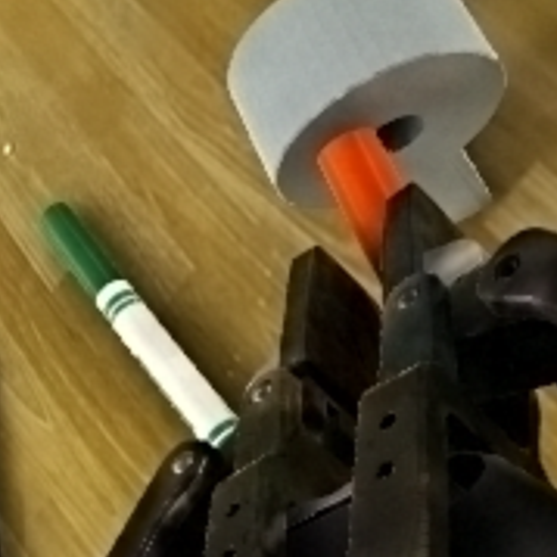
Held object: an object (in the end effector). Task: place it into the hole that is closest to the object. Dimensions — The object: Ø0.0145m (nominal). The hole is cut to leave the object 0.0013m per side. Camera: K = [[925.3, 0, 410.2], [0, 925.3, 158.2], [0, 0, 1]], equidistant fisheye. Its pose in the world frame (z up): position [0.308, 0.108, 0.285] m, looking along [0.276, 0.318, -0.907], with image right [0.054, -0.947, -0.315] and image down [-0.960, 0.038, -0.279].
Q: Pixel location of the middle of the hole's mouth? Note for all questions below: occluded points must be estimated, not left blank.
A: (394, 136)

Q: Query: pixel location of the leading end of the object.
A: (346, 146)

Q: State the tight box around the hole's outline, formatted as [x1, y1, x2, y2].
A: [362, 115, 425, 157]

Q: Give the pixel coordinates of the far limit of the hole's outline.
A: (400, 149)

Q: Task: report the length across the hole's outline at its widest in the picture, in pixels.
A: 69 px

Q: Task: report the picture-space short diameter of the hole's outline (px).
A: 30 px

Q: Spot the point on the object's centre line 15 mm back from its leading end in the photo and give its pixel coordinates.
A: (375, 202)

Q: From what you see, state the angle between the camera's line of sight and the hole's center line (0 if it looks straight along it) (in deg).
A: 65°

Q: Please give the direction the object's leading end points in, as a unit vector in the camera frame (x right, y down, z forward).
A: [-0.45, -0.83, 0.34]

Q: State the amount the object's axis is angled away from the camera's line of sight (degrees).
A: 68°

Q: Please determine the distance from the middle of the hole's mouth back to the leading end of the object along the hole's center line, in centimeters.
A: 0.52 cm

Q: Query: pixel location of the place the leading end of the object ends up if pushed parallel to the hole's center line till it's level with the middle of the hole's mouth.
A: (336, 128)

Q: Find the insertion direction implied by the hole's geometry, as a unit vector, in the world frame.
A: [0.85, 0.52, 0.00]

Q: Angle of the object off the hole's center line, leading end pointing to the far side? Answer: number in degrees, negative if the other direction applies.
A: -4

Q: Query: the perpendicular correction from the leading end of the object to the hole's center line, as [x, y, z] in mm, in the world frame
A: [4.0, -6.5, -20.0]

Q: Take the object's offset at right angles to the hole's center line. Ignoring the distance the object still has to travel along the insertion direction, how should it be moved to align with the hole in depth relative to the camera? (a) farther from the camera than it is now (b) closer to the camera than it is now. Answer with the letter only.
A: a

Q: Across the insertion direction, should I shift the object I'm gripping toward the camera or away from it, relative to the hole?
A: I should shift it away from the camera.

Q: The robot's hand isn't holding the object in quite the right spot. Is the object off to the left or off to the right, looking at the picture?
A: It's off to the left.

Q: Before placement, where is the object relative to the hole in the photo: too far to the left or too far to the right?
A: It's too far to the left.

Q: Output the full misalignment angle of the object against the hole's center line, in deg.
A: 4°
